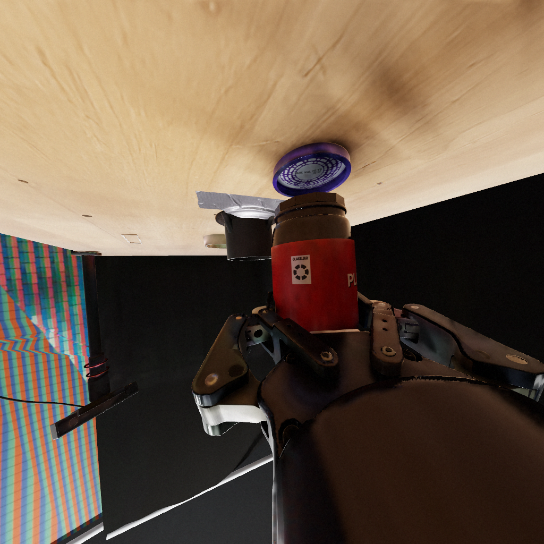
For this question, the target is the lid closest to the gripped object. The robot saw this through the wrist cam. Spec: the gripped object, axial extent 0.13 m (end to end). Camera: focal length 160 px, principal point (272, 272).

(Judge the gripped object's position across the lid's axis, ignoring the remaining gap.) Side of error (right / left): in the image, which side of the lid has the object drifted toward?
Left

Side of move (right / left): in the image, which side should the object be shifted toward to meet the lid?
Right

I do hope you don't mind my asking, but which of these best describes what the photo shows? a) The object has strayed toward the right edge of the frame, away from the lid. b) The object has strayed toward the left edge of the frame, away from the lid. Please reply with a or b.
b
